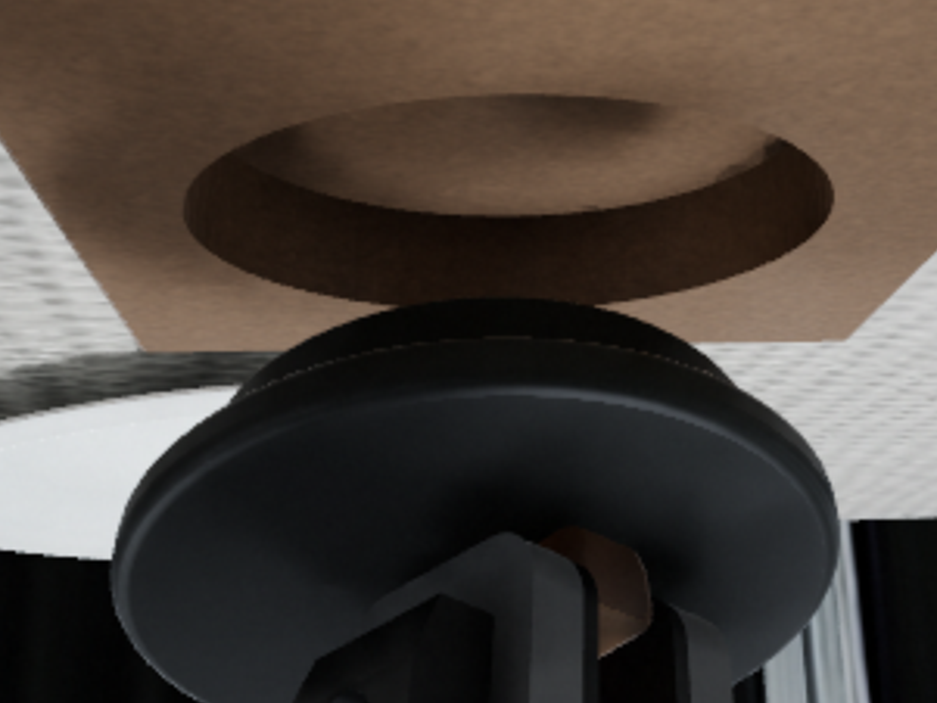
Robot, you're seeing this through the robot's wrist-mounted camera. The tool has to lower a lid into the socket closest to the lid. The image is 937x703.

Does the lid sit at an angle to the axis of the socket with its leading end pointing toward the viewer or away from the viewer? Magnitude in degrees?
Away, 24 degrees

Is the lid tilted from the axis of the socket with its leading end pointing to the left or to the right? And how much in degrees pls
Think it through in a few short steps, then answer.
Leading end at (488, 469)
10 mm back along its center line: (489, 571)
If it were straight, that would be at (488, 587)
The difference has a component of 1.1 px to the right
At about 11.9 px/mm, that's 1.1 / 11.9 = 0.1 mm
Its tail end leans asin(0.1 / 10) = 1° that way, so its leading end points to the left
So: Left, 1 degree

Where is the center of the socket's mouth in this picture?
(517, 223)

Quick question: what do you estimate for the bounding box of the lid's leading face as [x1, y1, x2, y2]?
[205, 295, 755, 607]

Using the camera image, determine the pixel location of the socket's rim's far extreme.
(515, 310)

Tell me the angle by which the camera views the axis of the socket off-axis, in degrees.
71 degrees

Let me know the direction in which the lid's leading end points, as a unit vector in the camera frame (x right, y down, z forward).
[-0.11, -0.67, 0.73]

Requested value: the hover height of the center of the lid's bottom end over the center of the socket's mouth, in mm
23.1 mm

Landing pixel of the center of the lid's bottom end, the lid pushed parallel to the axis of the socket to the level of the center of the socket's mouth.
(487, 224)
